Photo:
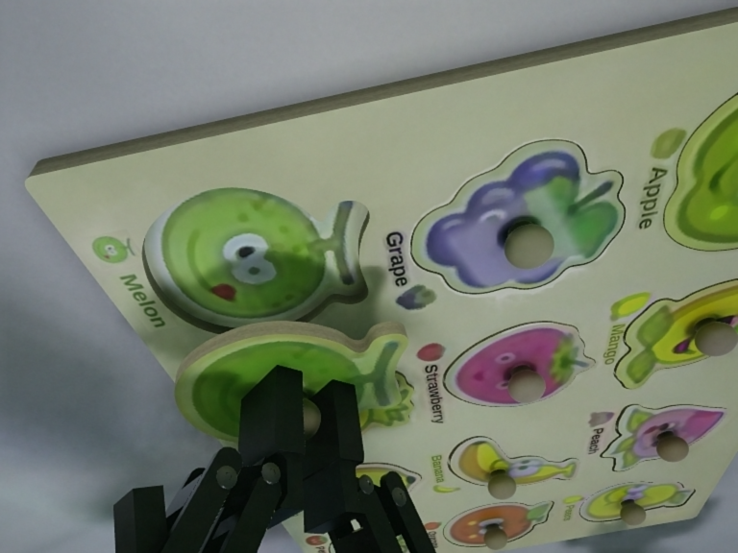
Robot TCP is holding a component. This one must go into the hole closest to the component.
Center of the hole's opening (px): (267, 267)
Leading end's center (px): (300, 377)
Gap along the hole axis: 24.2 mm
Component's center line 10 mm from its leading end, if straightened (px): (301, 410)
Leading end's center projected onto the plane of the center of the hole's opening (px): (299, 310)
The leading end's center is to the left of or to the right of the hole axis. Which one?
Right
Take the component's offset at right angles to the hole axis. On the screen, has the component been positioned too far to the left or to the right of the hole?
It has been positioned too far to the right.
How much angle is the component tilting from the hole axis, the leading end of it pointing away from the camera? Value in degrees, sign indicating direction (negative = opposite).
-4
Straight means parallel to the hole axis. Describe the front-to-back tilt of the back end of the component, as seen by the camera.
Leaning away from the camera
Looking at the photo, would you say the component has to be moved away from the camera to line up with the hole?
No
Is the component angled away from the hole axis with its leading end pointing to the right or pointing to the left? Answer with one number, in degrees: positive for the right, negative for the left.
-4
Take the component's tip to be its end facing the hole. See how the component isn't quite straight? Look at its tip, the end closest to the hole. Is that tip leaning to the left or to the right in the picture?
Left
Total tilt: 5°
